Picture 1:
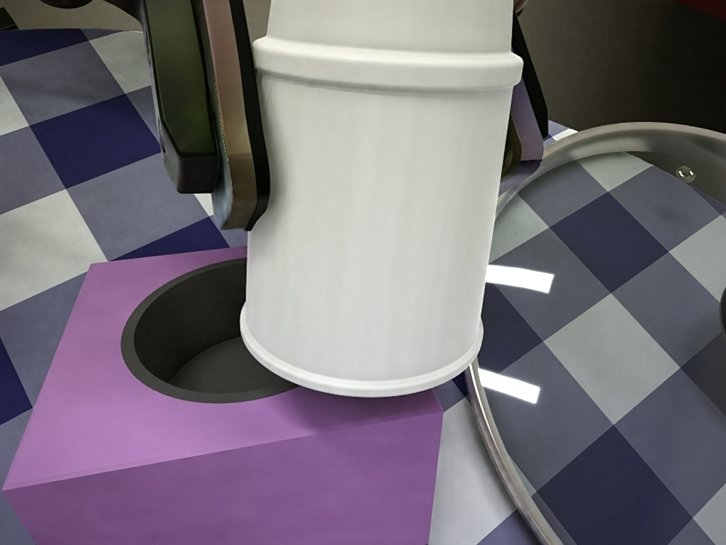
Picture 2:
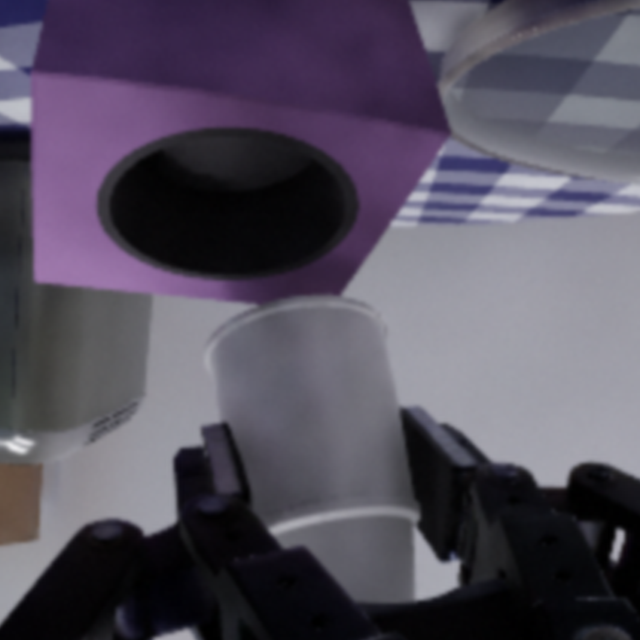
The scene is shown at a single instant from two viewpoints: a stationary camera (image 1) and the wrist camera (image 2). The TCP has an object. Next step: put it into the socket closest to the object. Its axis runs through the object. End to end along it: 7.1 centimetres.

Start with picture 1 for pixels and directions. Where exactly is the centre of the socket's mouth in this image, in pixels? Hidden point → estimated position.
(245, 316)
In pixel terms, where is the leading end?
(362, 321)
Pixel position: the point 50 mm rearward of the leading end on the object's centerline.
(383, 40)
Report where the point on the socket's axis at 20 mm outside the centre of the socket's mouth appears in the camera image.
(234, 246)
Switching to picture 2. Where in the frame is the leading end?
(296, 344)
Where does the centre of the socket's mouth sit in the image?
(228, 214)
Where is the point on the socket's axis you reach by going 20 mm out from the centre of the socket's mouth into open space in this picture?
(229, 293)
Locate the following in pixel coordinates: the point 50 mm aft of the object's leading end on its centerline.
(329, 541)
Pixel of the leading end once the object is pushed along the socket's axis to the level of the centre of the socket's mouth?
(292, 288)
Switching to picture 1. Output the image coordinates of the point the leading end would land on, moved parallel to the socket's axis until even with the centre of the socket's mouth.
(362, 381)
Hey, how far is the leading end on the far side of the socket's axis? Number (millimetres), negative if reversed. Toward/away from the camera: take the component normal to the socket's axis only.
-26.5
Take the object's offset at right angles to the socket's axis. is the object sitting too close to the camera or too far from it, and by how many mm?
too close to the camera, 26.5 mm
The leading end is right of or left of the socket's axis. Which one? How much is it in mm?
right, 24.9 mm
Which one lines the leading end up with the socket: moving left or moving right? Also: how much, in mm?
left, 24.9 mm
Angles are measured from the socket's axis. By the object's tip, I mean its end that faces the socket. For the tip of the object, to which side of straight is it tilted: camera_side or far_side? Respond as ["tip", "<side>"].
["tip", "camera_side"]
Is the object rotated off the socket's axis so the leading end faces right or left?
left
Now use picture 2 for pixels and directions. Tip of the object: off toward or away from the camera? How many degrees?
Away, 4°
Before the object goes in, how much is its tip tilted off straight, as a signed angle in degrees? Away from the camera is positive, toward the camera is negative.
+4°
